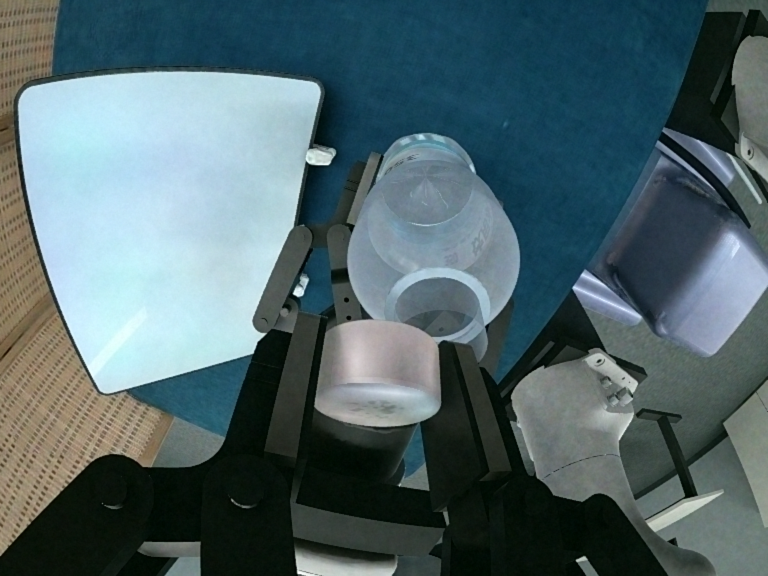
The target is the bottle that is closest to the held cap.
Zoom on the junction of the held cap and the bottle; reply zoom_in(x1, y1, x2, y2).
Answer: zoom_in(100, 120, 500, 520)
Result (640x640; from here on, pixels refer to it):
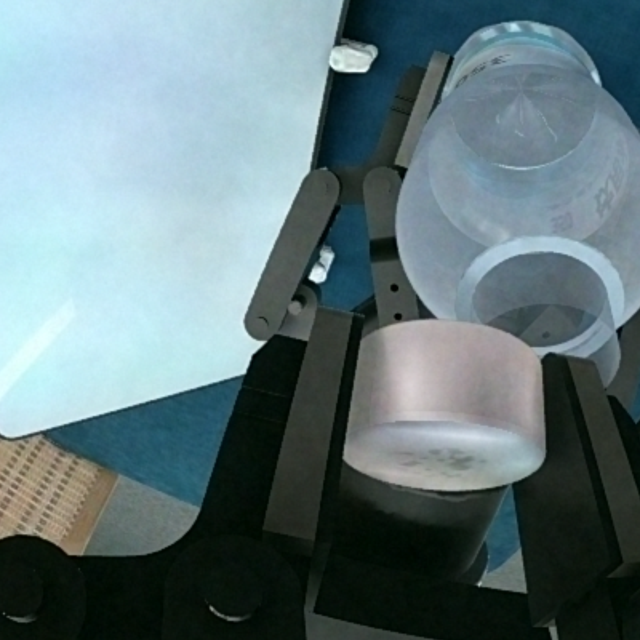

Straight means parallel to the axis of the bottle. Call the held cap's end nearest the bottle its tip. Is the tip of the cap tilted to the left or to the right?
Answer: The tip is tilted to the left.

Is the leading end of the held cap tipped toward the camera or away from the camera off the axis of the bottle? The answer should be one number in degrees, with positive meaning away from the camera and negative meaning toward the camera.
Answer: -15

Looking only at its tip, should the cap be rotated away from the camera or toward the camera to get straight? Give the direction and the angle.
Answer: Away from the camera, 15°

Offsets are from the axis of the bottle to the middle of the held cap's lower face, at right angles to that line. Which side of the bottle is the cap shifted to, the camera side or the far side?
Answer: The camera side, 0.9 mm.

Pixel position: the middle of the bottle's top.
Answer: [540, 309]

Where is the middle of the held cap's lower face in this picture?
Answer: [444, 372]

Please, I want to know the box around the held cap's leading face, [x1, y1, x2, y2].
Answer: [349, 318, 541, 412]

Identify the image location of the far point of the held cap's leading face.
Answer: [449, 412]

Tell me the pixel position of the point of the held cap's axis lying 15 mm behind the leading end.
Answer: [440, 463]

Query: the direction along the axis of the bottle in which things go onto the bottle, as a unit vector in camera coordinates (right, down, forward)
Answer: [0.08, -0.58, 0.81]

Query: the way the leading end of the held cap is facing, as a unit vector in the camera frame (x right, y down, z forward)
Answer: [0.04, -0.77, 0.64]

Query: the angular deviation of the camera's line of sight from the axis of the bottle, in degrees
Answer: 40 degrees

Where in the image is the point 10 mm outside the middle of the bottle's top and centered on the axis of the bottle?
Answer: [542, 348]

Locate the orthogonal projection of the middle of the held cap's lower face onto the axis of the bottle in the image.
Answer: [544, 379]

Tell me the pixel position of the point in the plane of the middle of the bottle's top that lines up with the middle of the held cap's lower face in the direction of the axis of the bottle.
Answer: [454, 303]

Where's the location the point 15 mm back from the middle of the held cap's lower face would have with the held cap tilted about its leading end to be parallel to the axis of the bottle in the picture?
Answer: [434, 451]
